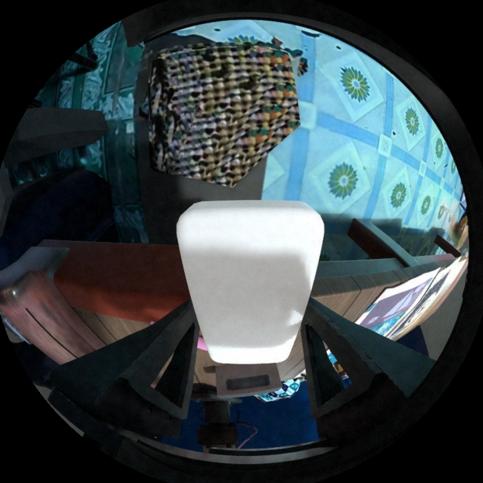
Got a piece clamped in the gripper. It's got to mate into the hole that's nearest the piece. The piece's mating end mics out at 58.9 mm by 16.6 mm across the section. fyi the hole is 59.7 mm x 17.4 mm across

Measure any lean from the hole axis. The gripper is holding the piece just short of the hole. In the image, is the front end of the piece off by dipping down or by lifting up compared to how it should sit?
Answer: down
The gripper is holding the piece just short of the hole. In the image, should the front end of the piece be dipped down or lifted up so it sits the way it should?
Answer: up
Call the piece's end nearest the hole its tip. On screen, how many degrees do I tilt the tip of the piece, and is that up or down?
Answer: 6°, up
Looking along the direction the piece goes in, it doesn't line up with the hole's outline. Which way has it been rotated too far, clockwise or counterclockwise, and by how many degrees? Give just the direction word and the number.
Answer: clockwise 8
